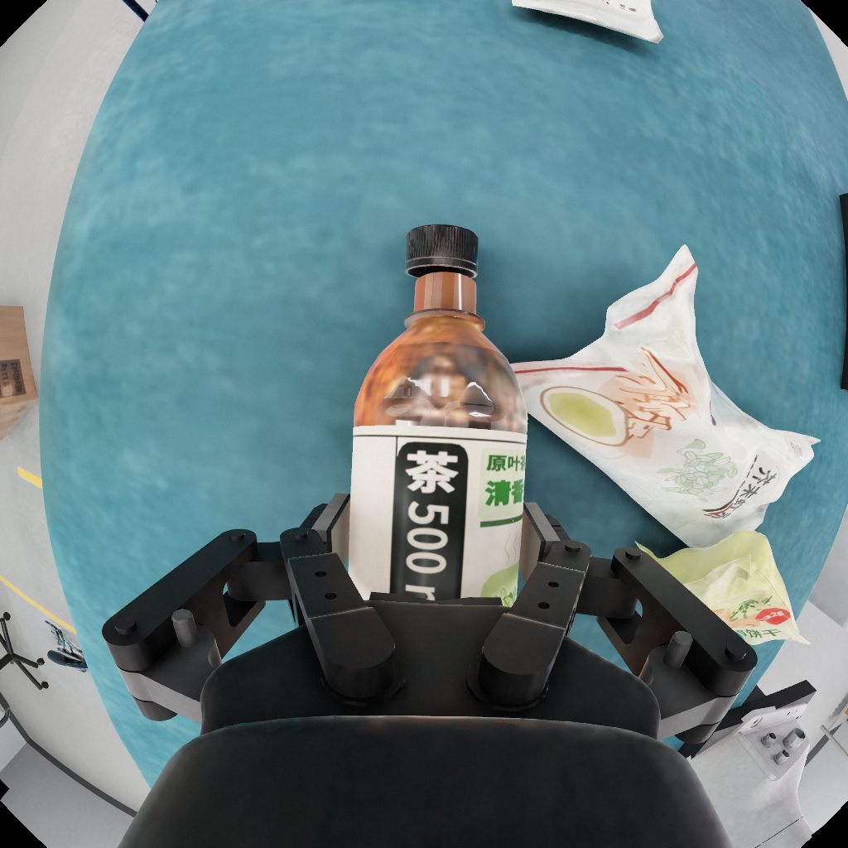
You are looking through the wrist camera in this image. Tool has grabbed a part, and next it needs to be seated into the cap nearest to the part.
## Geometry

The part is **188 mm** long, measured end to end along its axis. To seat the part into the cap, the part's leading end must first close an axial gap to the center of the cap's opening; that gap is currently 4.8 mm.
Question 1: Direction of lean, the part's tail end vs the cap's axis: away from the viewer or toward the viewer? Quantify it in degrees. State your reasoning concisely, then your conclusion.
If it were straight, the part would be seen about 79° from end-on
It's seen about 65° from end-on
Its tail end leans 79 - 65 = 14° toward the viewer, so its leading end points away from the viewer
Answer: 14 degrees toward

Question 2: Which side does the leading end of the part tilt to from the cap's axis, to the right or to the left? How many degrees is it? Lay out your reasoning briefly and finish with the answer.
Leading end at x=445, y=285
50 mm back along its center line: x=441, y=405
If it were straight, that would be at x=440, y=405
The difference has a component of 0.5 px to the right
At about 2.51 px/mm, that's 0.5 / 2.51 = 0.2 mm
Its tail end leans asin(0.2 / 50) = 0° that way
Answer: 0 degrees
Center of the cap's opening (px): x=441, y=273
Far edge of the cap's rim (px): x=441, y=280
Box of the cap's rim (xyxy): [408, 265, 474, 280]
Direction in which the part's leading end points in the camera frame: [0.05, -1.00, 0.07]
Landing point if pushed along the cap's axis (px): x=446, y=274
